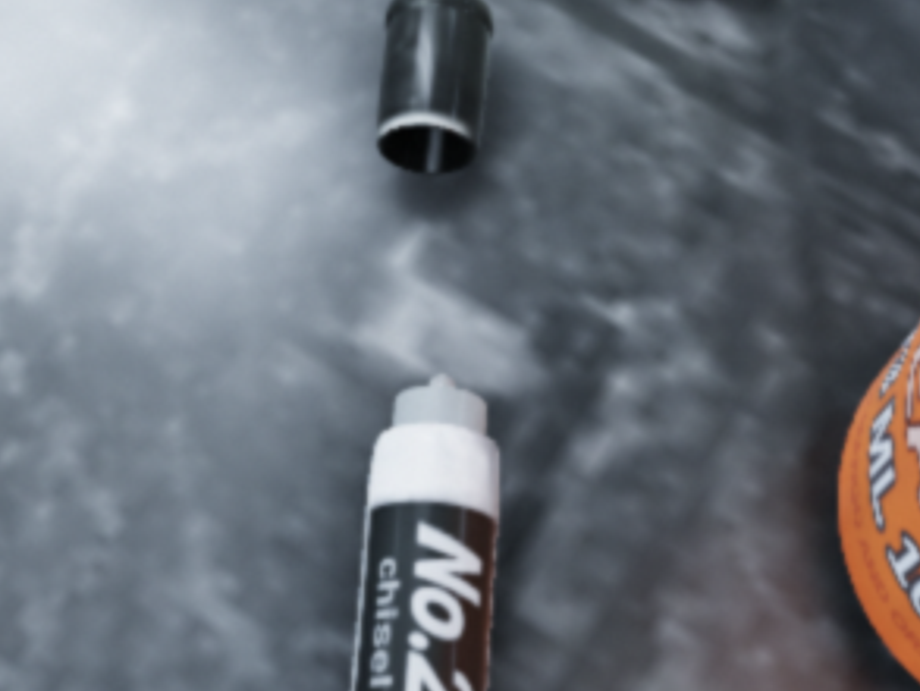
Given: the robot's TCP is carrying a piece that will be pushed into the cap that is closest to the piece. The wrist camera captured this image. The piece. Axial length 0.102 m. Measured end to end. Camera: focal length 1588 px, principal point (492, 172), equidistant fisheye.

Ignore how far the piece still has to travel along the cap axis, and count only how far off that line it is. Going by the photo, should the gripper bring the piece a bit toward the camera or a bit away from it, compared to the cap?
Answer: A bit away from the camera, 2 mm.

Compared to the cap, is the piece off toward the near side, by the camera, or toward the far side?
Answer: Toward the near side, 2 mm.

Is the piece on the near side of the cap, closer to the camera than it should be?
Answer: Yes

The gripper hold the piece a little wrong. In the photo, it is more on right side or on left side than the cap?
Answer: Right side

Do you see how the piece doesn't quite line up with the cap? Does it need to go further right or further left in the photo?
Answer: It needs to go further left.

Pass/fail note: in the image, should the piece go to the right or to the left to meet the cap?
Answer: To the left
